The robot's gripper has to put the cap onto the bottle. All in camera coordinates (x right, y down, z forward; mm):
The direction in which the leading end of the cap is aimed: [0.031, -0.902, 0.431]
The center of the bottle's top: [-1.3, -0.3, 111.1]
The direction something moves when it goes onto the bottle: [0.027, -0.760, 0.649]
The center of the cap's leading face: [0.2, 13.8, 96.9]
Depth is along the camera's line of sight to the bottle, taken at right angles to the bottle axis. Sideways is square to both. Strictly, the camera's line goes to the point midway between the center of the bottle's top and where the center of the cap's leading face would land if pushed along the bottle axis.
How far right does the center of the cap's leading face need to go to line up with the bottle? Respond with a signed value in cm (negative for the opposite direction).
-0.20
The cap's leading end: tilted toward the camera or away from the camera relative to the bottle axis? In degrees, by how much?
15° toward
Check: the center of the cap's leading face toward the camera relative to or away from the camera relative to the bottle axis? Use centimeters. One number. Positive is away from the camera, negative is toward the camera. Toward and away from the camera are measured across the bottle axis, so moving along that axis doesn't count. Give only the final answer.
-0.16
